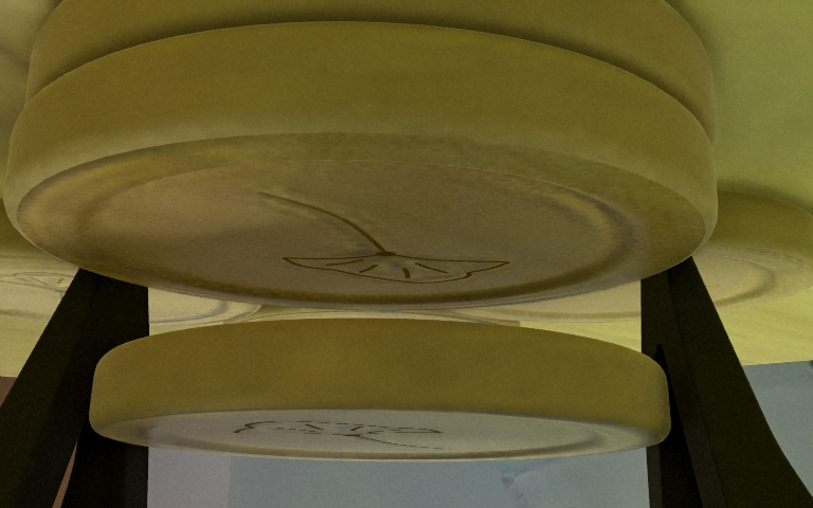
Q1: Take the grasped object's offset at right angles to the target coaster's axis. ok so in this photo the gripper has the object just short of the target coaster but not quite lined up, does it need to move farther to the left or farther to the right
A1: farther to the left

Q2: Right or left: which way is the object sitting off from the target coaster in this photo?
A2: right

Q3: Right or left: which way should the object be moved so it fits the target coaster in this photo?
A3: left

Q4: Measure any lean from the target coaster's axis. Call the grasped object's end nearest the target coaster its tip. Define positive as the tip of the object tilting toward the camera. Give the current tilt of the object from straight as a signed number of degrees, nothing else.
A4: -4

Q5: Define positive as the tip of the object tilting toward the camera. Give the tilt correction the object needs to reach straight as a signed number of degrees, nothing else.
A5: 4

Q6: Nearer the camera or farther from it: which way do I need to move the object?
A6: Nearer the camera.

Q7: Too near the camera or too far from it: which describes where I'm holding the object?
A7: Too far from it.

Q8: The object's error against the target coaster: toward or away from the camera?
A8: Away
